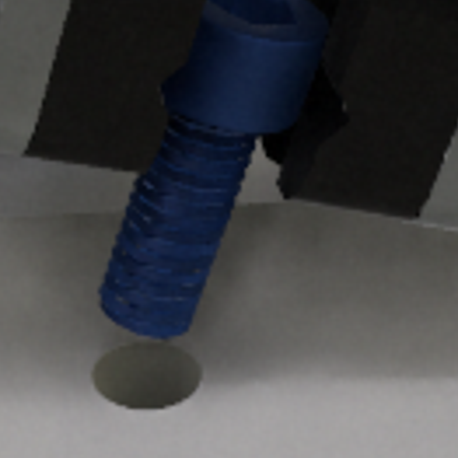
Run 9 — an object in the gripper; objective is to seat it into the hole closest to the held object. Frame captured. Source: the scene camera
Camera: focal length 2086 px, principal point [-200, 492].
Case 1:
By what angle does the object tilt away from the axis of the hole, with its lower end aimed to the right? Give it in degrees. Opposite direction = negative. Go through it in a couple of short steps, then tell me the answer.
Lower end at [143, 310]
20 mm back along its center line: [218, 95]
If it were straight, that would be at [143, 107]
The difference has a component of 75.1 px to the right
At about 13.14 px/mm, that's 75.1 / 13.14 = 5.7 mm
Its rear end leans asin(5.7 / 20) = 17° that way, so its lower end points to the left
Answer: -17
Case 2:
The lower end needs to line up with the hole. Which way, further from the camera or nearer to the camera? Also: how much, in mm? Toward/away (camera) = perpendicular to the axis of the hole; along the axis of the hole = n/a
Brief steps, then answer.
Lower end at [143, 310], hole at [146, 373]
Gap along the axis ≈ 4.6 mm
Pushed straight in, it lands at [143, 353]
Its miss has a component of 20.0 px further from the camera
Scale that way ≈ 7.68 px/mm
Offset = 20.0 / 7.68 = 2.6 mm
Answer: 2.6 mm nearer
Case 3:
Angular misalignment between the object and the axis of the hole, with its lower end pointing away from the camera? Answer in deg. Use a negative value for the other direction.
-9
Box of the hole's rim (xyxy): [94, 339, 200, 407]
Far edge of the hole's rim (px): [146, 339]
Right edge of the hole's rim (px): [201, 372]
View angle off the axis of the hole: 49°
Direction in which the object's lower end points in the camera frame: [-0.19, 0.79, 0.58]
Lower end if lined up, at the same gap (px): [146, 330]
